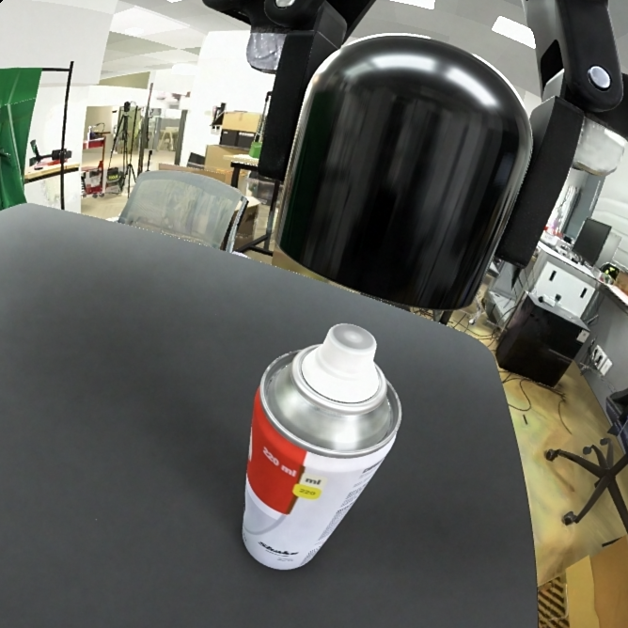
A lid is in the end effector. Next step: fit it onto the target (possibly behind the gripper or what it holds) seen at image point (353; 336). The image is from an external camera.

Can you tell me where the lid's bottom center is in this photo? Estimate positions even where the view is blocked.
(377, 255)
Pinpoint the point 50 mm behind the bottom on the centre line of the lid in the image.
(435, 66)
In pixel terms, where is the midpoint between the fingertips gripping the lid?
(389, 219)
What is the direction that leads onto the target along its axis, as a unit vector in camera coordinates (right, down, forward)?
[-0.23, 0.81, 0.55]
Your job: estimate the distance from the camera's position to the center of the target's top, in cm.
9.6 cm
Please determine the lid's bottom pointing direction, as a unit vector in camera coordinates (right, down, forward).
[-0.23, 0.81, 0.54]
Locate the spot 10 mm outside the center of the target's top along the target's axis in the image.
(363, 307)
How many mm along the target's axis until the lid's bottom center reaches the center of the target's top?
26.9 mm
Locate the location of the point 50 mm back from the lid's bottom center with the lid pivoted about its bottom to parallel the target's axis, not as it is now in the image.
(434, 65)
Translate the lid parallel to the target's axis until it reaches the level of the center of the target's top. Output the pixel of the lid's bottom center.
(349, 340)
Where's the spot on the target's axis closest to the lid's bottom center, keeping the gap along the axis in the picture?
(381, 253)
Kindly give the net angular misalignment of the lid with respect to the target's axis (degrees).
0 degrees
